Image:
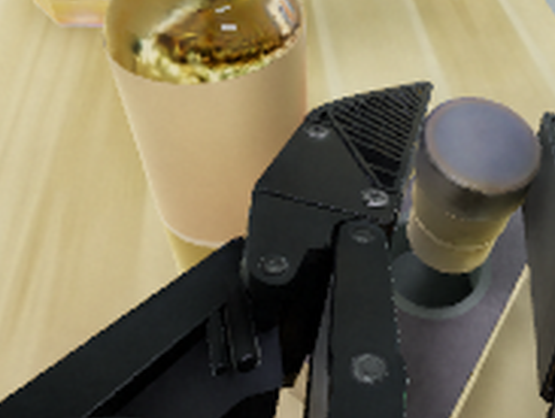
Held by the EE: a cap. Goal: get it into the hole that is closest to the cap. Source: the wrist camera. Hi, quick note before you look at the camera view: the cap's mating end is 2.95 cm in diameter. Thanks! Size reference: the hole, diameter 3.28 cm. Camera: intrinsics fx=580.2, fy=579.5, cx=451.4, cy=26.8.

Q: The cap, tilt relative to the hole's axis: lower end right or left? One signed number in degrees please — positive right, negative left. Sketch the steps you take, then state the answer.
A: Lower end at (449, 233)
30 mm back along its center line: (469, 174)
If it were straight, that would be at (462, 174)
The difference has a component of 6.8 px right
At about 3.59 px/mm, that's 6.8 / 3.59 = 1.9 mm
Its back end leans asin(1.9 / 30) = 4° that way, so its lower end points left
So: -4
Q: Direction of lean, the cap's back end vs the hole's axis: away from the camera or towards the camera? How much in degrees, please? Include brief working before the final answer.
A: If it were straight, the cap would be seen about 32° from end-on
It's seen about 34° from end-on
Its back end leans 34 - 32 = 2° away from the camera, so its lower end points towards the camera
So: away, 2 degrees
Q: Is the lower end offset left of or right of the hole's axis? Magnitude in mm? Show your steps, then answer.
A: Lower end at (449, 233), hole at (433, 258)
Gap along the axis ≈ 16.7 mm
Pushed straight in, it lands at (443, 261)
Its miss has a component of 10.3 px right
Scale that way ≈ 3.04 px/mm
Offset = 10.3 / 3.04 = 3.4 mm
So: right, 3.4 mm
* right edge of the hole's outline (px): (482, 270)
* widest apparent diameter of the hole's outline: 100 px
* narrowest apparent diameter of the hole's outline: 91 px
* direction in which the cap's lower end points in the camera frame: [-0.19, 0.77, 0.61]
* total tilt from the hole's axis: 4 degrees
